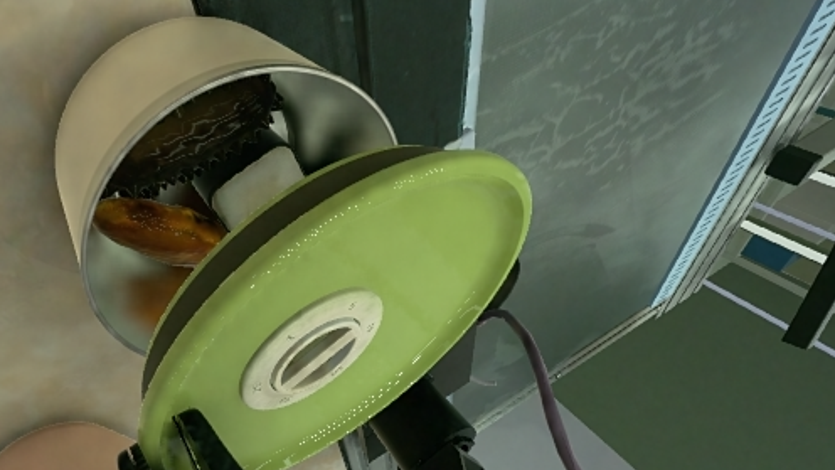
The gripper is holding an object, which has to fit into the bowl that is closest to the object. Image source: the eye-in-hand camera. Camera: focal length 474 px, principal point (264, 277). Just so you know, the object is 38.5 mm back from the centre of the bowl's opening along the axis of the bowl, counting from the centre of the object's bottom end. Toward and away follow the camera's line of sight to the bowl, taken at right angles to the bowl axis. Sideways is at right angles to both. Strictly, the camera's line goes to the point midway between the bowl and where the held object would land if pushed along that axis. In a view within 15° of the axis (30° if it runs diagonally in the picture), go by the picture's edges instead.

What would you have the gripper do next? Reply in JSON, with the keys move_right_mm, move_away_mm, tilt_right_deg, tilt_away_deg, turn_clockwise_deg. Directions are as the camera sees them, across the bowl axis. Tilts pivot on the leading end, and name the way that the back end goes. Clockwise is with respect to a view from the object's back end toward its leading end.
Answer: {"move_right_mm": -1.3, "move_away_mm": -0.4, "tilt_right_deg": 0, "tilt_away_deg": -9, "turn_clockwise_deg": 0}
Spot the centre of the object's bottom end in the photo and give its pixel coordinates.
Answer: (322, 315)
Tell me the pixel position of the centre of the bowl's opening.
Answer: (259, 244)
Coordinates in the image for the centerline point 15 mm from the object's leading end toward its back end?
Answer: (355, 354)
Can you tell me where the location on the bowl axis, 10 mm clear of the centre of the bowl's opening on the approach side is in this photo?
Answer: (272, 261)
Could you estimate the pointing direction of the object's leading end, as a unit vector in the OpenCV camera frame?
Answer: [-0.51, -0.65, 0.56]
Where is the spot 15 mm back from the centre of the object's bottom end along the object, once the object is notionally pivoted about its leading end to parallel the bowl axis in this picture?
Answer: (352, 352)
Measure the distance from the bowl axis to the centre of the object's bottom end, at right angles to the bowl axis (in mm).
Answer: 1.3 mm
